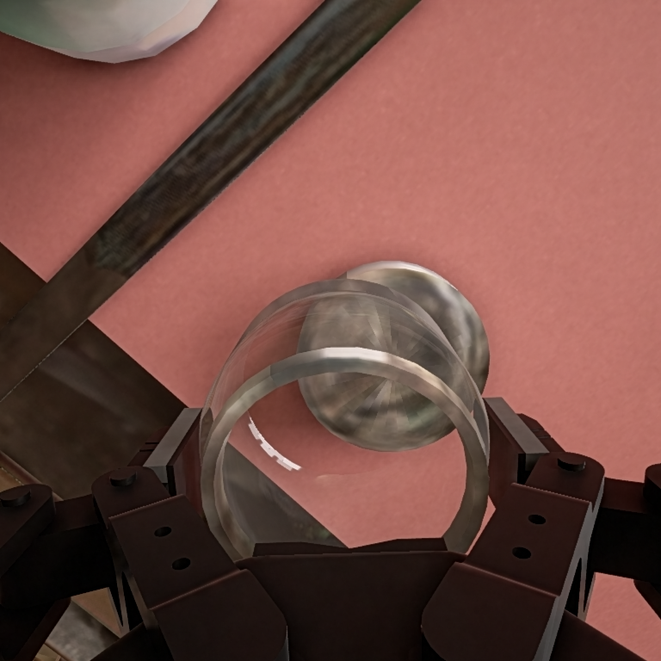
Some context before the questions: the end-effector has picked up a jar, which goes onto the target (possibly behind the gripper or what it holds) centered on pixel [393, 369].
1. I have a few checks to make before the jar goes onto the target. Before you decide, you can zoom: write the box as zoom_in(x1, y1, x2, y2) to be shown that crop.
zoom_in(200, 220, 510, 530)
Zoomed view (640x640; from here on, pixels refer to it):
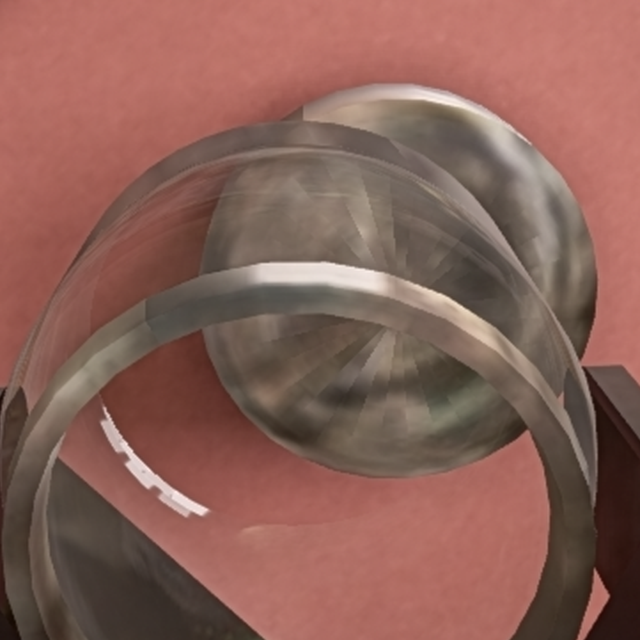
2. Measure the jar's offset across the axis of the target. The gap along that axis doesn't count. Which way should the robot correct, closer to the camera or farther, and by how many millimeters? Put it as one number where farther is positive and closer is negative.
-1.5 mm
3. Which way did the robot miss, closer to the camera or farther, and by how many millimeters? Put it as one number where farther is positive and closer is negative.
+1.5 mm
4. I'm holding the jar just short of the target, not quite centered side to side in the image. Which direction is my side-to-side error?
Leftward.
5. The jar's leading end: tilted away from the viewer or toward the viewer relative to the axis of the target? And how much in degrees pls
toward, 1°
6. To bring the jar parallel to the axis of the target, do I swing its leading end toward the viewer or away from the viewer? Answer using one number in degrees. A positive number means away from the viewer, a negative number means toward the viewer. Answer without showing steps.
+1
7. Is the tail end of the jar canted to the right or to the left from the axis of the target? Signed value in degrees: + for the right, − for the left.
0
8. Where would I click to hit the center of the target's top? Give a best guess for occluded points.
(398, 307)
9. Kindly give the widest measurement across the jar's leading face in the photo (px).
431 px
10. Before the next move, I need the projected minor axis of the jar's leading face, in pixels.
400 px
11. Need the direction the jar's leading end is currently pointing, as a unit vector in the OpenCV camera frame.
[0.02, -0.28, 0.96]
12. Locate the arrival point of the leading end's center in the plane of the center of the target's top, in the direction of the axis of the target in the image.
(294, 328)
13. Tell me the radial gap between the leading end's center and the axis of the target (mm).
18.1 mm
